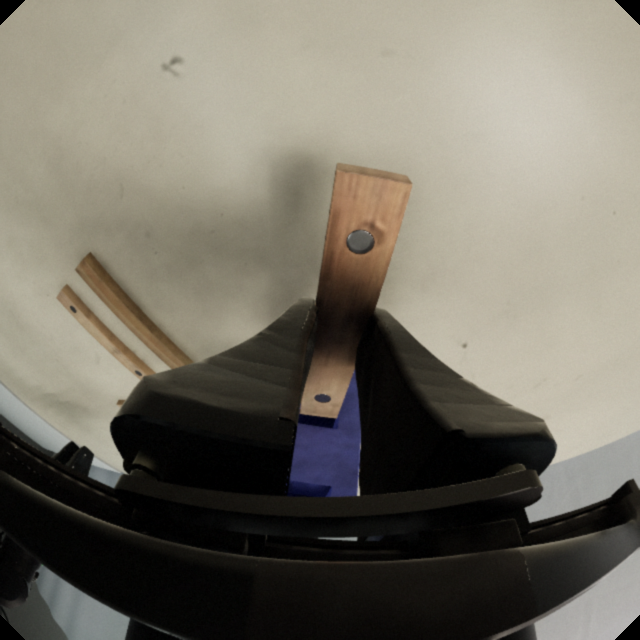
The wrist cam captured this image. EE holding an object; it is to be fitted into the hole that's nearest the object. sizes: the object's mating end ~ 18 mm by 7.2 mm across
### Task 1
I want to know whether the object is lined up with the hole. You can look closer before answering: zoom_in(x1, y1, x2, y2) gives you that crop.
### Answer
zoom_in(260, 330, 390, 460)
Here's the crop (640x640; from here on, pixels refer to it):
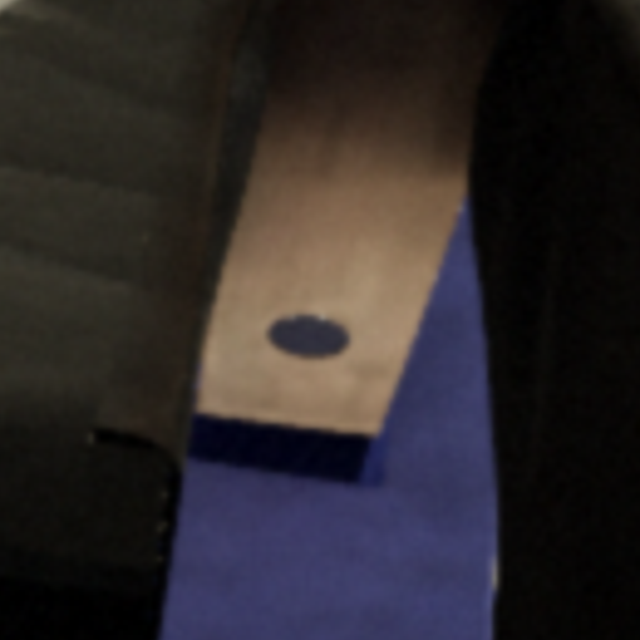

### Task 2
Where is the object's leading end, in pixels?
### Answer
x=289, y=393

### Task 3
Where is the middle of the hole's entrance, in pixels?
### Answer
x=269, y=412

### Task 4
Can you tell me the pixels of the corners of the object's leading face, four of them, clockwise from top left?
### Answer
x=202, y=349, x=382, y=372, x=378, y=437, x=193, y=413

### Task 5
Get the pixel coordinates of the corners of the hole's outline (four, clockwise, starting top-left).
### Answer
x=160, y=338, x=393, y=375, x=383, y=488, x=137, y=450

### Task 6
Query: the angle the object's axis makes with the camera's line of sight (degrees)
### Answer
29

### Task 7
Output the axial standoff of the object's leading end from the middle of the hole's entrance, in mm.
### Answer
1.0

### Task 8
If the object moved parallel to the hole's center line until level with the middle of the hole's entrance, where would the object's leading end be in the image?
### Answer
x=288, y=398

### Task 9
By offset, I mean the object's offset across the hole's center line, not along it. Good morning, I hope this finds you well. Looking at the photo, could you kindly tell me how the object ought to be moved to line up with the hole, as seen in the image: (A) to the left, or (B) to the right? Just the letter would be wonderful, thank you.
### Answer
A

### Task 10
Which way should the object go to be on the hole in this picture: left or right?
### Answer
left

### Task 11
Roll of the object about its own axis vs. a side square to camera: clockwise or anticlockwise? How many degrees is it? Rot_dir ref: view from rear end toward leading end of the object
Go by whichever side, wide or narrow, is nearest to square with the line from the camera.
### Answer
7 degrees anticlockwise

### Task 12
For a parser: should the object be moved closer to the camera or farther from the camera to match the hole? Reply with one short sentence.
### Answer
It should be moved closer to the camera.

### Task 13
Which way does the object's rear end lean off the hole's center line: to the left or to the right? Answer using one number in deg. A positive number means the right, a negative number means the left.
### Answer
0
